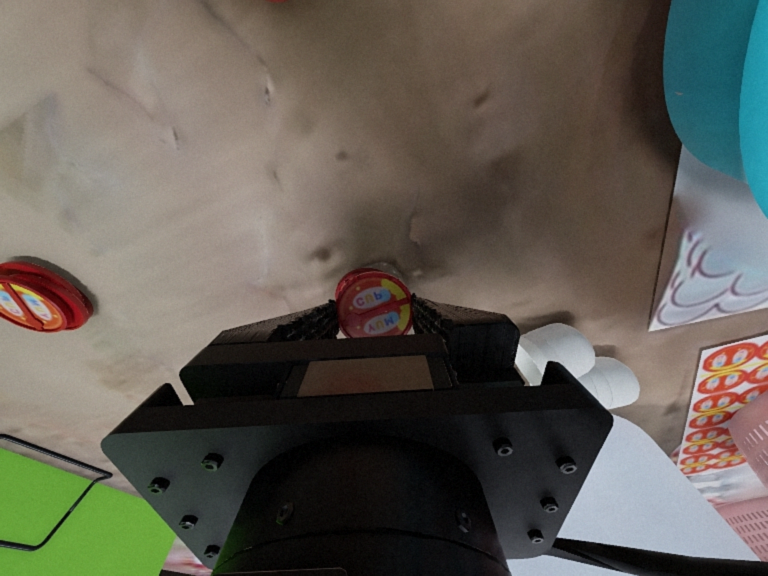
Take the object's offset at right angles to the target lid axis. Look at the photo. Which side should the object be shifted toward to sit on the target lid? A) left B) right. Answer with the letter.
A
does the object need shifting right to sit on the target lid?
no
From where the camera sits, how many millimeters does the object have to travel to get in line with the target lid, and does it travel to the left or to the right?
6.0 mm, to the left
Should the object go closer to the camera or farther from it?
Farther
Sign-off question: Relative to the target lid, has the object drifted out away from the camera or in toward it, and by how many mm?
In toward the camera, 14.7 mm
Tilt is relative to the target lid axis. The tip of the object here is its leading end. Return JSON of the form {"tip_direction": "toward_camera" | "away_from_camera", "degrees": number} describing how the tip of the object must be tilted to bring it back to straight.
{"tip_direction": "toward_camera", "degrees": 21}
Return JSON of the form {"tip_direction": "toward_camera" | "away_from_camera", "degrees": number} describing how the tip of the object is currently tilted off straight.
{"tip_direction": "away_from_camera", "degrees": 21}
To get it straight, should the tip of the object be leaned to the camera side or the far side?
Lean it 21° to the camera side.
